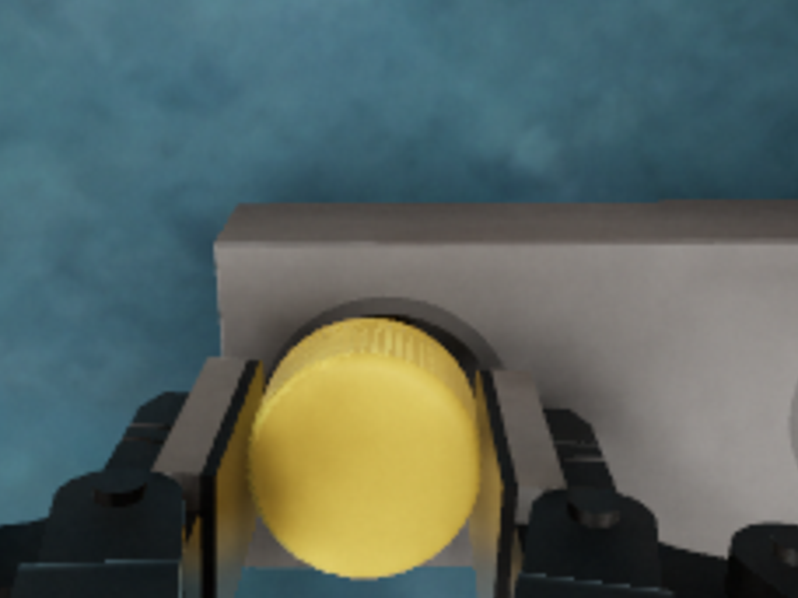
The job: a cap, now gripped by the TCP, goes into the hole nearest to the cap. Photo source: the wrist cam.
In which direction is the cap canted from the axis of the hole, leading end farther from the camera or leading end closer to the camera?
Farther

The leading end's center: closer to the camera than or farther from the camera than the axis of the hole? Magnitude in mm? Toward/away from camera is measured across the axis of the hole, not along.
0.2 mm closer

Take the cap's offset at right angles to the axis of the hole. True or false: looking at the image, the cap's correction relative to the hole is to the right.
True

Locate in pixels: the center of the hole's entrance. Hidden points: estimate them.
(387, 416)

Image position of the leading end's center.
(369, 423)

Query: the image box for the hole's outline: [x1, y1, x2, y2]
[279, 314, 496, 512]

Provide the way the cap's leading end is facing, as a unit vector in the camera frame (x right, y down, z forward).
[-0.01, -0.15, 0.99]

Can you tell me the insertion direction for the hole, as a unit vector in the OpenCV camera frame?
[0.02, -0.32, 0.95]

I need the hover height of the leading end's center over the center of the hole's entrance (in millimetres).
3.5

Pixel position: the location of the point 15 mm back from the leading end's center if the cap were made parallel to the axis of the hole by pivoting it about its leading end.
(362, 476)

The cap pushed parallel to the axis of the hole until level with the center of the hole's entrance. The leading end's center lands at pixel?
(370, 412)
